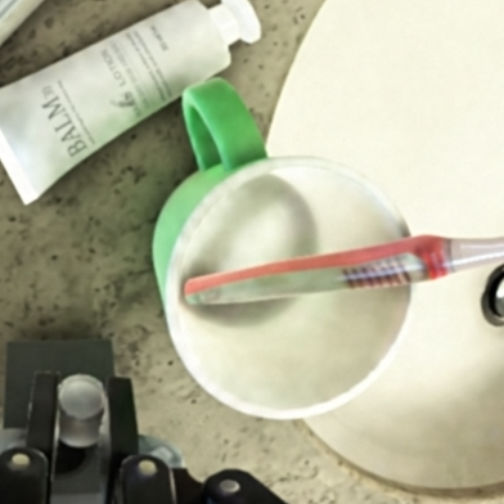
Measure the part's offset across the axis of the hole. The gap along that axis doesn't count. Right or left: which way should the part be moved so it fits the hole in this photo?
left
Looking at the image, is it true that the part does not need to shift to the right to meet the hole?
Yes
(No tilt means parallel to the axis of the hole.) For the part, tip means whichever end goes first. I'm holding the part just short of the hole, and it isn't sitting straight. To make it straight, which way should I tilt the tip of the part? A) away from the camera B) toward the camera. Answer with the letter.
B
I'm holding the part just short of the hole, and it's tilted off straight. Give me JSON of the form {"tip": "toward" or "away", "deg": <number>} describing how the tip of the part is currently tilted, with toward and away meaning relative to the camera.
{"tip": "away", "deg": 8}
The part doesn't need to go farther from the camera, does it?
Yes, it does.
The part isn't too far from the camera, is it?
No, it isn't.
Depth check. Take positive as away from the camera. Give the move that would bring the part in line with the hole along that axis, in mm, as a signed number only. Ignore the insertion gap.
+1.4
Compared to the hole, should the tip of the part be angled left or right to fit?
Right.
